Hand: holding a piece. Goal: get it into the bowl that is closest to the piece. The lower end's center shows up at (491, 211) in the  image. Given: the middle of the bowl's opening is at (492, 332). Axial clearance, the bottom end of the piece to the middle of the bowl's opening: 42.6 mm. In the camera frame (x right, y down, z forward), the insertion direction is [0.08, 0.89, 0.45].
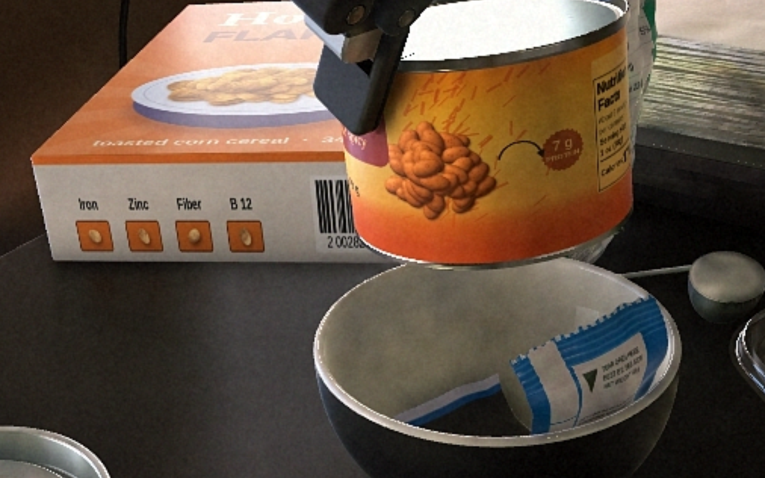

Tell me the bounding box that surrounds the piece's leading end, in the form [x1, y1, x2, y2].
[354, 164, 633, 271]
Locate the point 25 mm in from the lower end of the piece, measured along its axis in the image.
(484, 134)
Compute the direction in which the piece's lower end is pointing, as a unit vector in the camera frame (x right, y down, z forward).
[0.14, 0.91, 0.39]
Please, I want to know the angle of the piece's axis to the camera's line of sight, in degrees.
68
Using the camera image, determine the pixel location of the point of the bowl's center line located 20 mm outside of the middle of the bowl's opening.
(491, 277)
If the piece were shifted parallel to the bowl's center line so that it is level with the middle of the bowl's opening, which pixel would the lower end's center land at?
(493, 331)
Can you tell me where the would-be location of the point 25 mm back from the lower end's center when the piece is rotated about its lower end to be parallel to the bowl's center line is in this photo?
(489, 135)
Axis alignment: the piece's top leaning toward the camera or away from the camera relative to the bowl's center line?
away
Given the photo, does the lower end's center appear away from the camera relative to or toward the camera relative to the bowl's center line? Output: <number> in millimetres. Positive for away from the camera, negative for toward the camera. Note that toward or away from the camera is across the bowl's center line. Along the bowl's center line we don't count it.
+0.5
